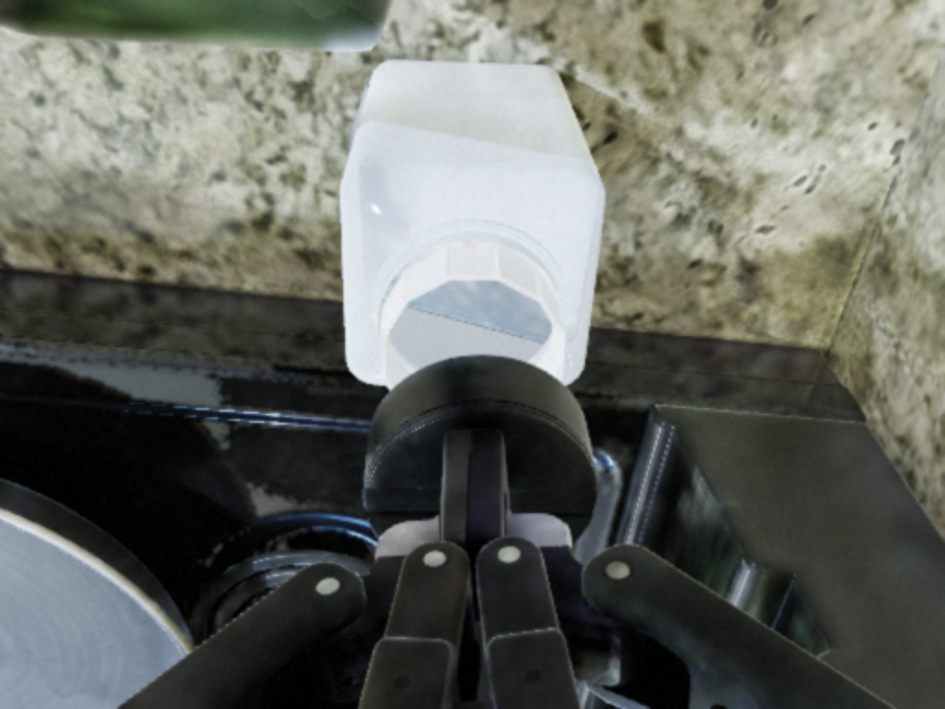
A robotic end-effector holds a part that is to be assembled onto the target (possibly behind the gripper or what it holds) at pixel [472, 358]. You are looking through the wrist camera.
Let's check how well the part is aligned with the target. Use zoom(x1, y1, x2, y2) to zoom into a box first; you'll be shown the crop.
zoom(270, 180, 730, 640)
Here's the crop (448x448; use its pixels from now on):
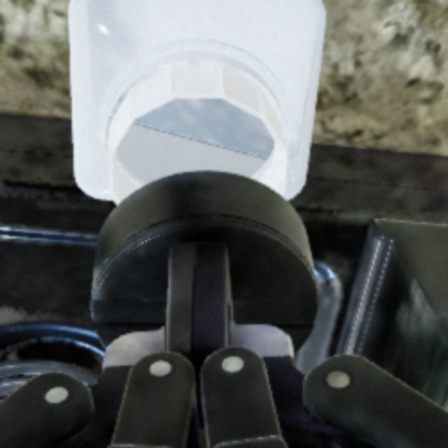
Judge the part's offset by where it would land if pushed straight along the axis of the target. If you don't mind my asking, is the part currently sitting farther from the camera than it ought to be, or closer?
farther
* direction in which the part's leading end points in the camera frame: [-0.04, -0.58, 0.82]
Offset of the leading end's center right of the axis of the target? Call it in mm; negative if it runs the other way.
0.3
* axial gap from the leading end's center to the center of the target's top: 17.1 mm
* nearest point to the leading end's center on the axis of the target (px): (198, 209)
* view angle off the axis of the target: 32.0 degrees
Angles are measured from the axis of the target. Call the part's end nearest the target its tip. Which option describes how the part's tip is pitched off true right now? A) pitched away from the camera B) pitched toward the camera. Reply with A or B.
B
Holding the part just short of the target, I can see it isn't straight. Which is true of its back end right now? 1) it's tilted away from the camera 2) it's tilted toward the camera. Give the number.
1
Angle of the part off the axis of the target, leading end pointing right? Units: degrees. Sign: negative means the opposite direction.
-0.6
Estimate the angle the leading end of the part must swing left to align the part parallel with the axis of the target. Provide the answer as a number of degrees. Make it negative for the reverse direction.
-0.6
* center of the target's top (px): (197, 173)
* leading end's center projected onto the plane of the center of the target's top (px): (200, 218)
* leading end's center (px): (202, 255)
